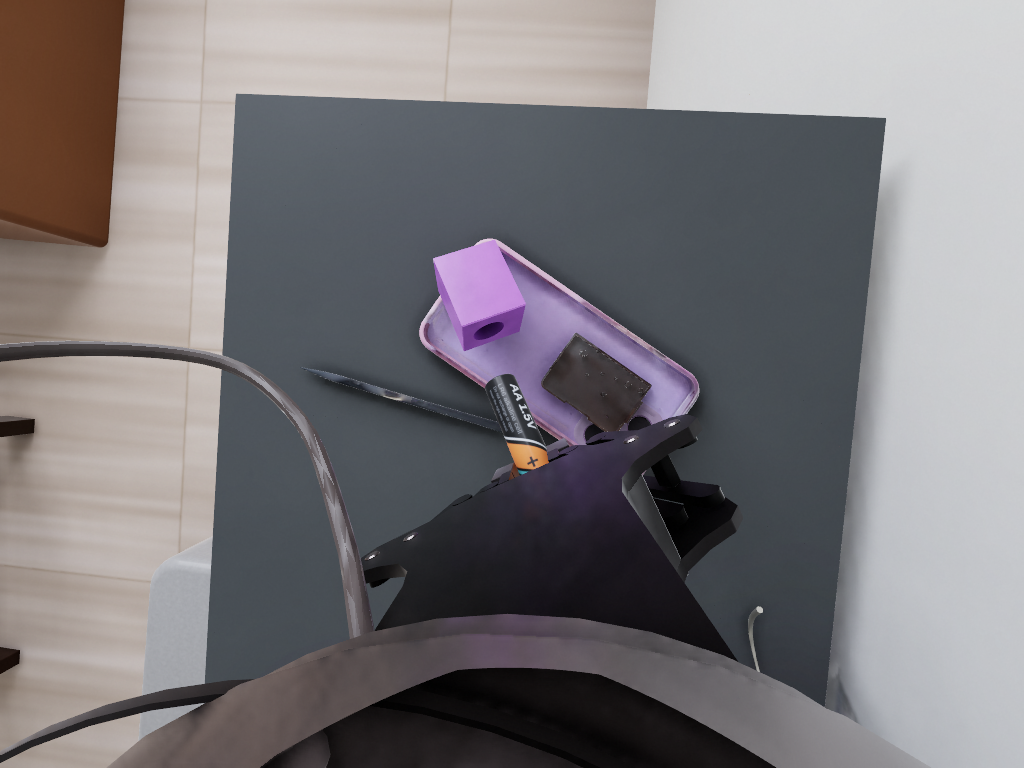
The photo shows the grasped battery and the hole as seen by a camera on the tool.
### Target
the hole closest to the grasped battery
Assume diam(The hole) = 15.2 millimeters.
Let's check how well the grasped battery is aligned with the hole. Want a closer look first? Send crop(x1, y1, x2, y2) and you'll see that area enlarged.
crop(420, 300, 620, 500)
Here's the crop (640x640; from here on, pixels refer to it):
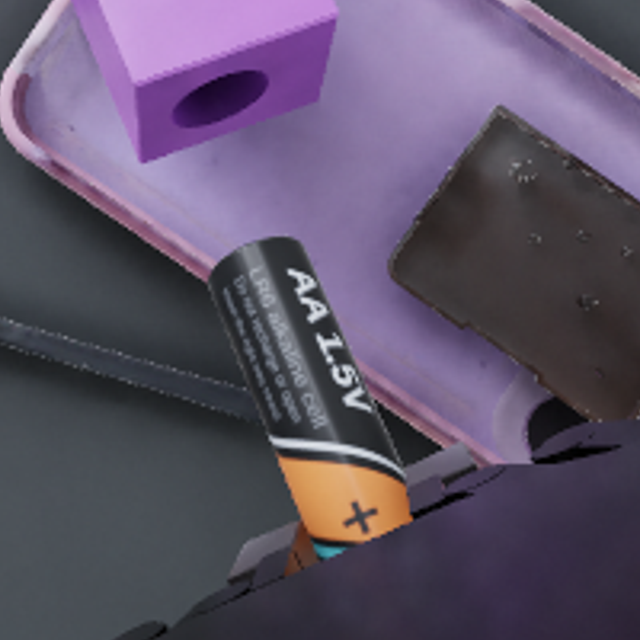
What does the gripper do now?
Swing the grasped battery's tail end 10° away from the camera, pivoting on its leading end. Move the grasped battery 4.8 mm right and 4.5 mm away from the camera. Then push it straight in.
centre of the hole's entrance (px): (220, 99)
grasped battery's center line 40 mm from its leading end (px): (369, 532)
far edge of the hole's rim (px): (227, 118)
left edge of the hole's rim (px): (171, 121)
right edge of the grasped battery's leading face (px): (302, 241)
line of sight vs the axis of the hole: 67°
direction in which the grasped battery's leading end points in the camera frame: [-0.37, -0.83, 0.42]
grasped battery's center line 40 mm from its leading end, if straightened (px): (375, 538)
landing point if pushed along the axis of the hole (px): (184, 101)
